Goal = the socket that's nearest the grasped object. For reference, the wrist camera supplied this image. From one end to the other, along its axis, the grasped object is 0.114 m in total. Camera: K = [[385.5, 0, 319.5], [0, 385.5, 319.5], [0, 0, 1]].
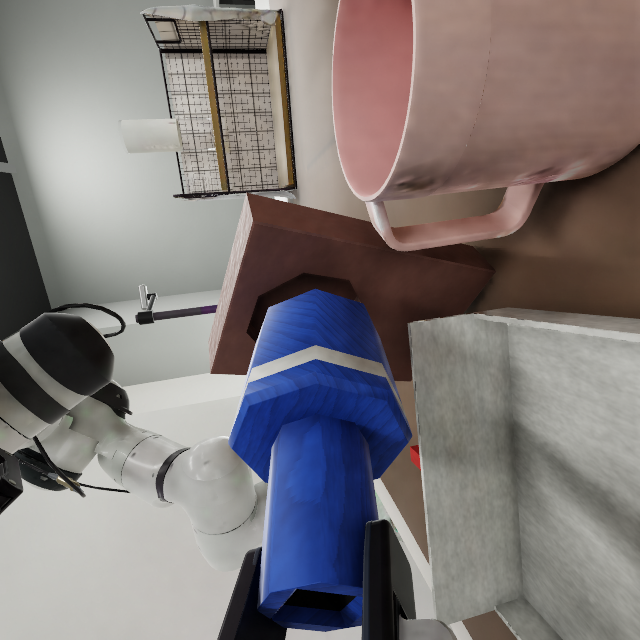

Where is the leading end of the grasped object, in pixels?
(318, 341)

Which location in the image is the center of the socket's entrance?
(306, 320)

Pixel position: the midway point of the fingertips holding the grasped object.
(328, 555)

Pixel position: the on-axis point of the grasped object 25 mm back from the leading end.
(318, 376)

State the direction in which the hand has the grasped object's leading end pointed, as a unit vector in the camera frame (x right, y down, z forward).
[-0.02, -0.59, 0.81]

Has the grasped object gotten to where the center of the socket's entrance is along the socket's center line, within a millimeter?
no

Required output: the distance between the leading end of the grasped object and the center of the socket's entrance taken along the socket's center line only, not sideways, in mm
22.5

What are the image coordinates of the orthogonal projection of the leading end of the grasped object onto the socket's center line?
(316, 350)

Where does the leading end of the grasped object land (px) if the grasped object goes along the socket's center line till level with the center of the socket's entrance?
(308, 312)

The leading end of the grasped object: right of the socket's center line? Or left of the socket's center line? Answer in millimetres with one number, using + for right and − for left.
2.2

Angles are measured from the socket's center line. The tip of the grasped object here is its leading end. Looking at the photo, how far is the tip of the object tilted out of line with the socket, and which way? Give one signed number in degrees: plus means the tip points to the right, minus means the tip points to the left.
11°

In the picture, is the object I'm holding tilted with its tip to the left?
No

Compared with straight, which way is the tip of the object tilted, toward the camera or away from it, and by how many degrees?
Away from the camera, 11°

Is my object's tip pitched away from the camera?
Yes.

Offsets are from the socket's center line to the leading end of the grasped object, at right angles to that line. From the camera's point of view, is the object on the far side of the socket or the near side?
The near side
